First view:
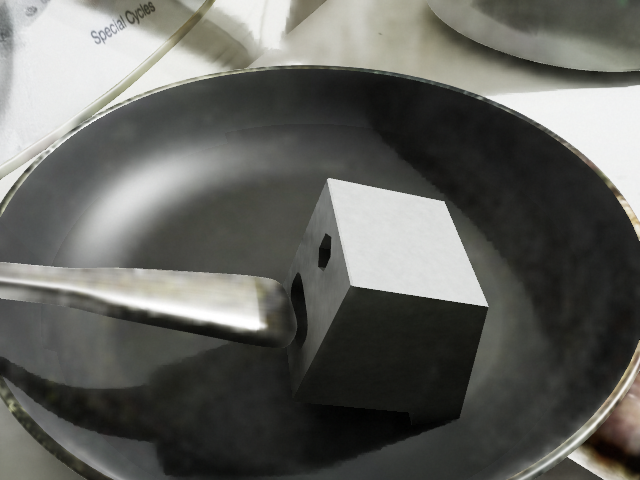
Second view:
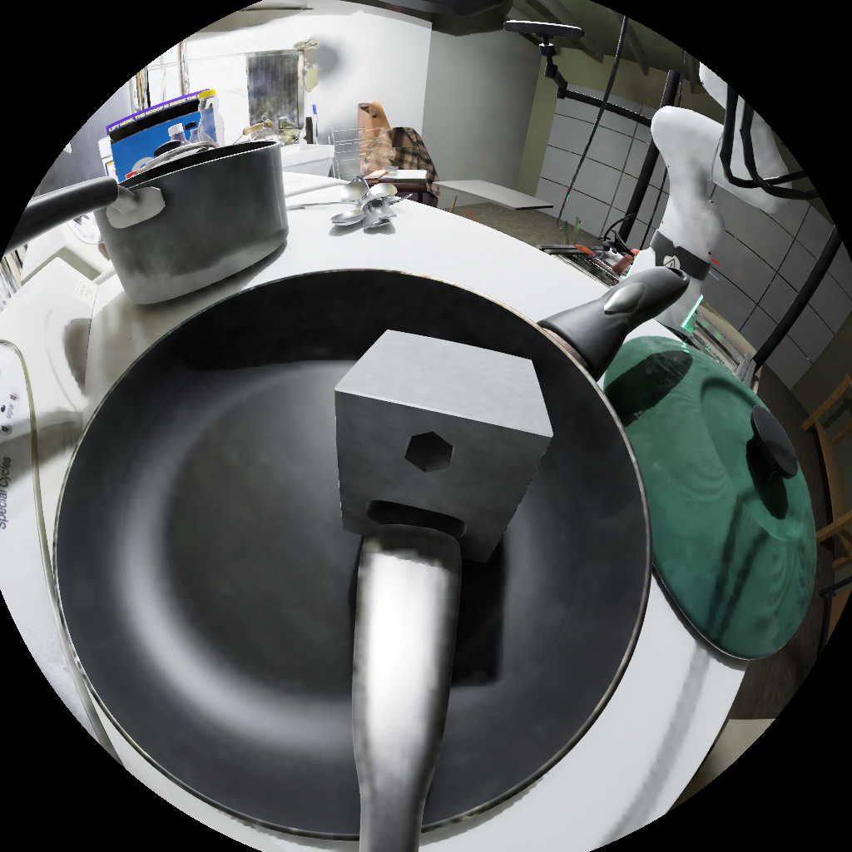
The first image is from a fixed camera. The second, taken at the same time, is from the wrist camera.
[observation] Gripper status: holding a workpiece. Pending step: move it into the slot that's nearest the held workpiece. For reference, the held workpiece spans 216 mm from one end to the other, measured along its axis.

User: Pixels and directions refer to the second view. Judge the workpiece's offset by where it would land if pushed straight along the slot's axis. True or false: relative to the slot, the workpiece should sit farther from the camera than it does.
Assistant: False

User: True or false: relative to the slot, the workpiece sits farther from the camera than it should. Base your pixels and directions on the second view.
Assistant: True

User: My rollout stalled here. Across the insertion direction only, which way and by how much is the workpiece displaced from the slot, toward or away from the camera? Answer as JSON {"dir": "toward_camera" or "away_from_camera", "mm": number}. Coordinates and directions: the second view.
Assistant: {"dir": "away_from_camera", "mm": 2}

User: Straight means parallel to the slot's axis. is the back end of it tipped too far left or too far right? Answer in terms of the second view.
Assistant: right

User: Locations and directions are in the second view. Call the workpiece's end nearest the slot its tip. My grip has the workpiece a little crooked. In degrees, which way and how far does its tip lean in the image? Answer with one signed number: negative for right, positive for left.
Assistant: 7°

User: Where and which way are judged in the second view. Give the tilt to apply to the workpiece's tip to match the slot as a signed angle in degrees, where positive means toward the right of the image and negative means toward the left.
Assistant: +7°

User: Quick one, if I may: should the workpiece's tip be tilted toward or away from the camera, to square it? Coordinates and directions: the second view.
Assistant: Toward

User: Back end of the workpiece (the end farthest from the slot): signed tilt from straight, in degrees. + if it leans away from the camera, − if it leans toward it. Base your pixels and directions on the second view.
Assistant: -6°

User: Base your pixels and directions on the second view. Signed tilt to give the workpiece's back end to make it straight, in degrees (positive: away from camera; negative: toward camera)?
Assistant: +6°
